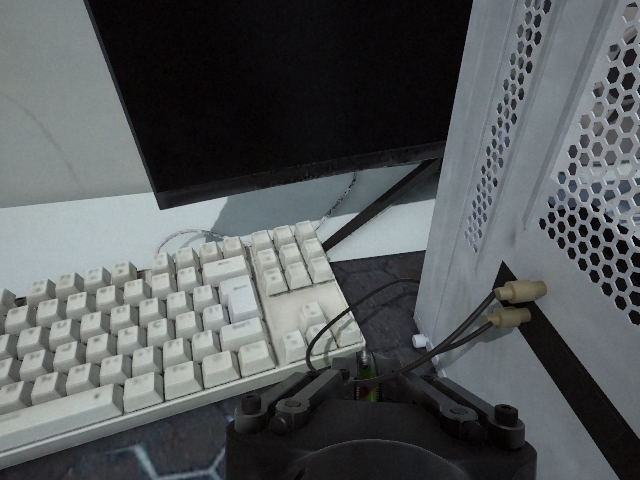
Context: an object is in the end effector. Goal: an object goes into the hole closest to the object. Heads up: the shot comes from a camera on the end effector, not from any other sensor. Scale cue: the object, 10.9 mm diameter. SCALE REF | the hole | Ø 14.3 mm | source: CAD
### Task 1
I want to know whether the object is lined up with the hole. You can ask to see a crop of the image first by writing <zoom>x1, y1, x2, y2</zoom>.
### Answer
<zoom>320, 330, 420, 430</zoom>
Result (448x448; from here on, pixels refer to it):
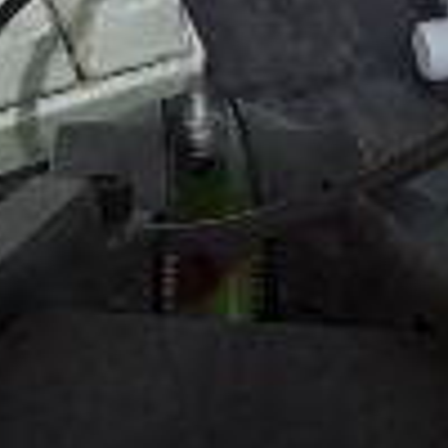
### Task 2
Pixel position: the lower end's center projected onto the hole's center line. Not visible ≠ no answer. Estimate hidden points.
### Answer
[174, 204]
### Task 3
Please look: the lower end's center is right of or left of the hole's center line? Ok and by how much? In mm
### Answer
right, 2.3 mm
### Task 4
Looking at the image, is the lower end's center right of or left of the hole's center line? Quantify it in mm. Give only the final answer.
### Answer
right, 2.3 mm
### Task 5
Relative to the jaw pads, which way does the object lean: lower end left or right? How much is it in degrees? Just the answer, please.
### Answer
left, 0.9°
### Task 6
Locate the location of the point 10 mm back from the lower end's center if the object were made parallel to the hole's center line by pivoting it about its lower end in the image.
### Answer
[199, 104]
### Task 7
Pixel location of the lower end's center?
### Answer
[195, 148]
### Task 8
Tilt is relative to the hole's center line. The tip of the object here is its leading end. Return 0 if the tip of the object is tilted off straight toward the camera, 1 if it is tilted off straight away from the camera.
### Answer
0
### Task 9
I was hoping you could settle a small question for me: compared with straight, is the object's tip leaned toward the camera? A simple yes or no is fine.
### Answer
Yes
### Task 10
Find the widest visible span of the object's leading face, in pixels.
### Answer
84 px
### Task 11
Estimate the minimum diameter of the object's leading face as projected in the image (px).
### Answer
68 px
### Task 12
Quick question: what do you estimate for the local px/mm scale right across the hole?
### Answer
7.6
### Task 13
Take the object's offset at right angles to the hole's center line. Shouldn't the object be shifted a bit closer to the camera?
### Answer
Yes
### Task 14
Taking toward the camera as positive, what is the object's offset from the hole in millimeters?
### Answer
-8.5 mm
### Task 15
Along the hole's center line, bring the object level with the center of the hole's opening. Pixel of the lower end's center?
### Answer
[192, 198]
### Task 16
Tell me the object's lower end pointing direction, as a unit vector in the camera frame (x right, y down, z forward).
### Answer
[0.02, 0.82, 0.57]
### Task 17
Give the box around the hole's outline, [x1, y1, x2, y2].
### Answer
[117, 205, 225, 304]
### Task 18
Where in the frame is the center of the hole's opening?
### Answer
[171, 253]
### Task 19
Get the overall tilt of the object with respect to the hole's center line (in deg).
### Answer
4.9°
